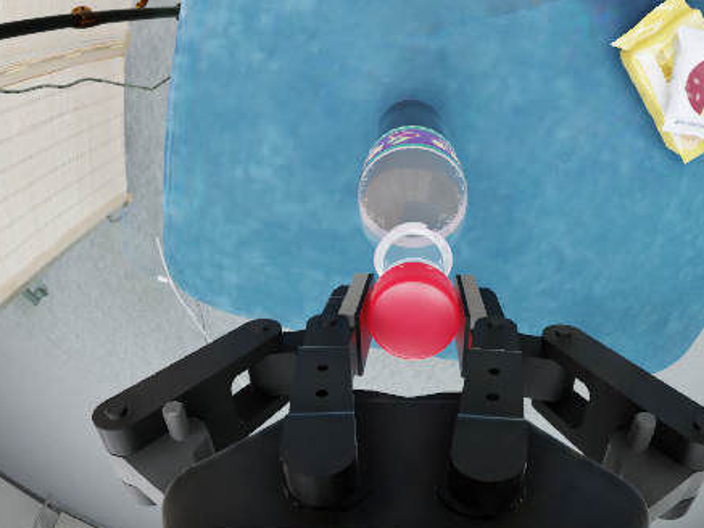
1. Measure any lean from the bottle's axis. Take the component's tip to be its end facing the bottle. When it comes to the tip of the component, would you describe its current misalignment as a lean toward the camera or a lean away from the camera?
Away
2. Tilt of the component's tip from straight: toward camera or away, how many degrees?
Away, 17.7°
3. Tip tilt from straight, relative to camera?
17.7° away from the camera.
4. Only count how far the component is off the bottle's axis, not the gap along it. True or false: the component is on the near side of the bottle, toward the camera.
True
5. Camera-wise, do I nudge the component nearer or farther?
farther
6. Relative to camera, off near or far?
Near
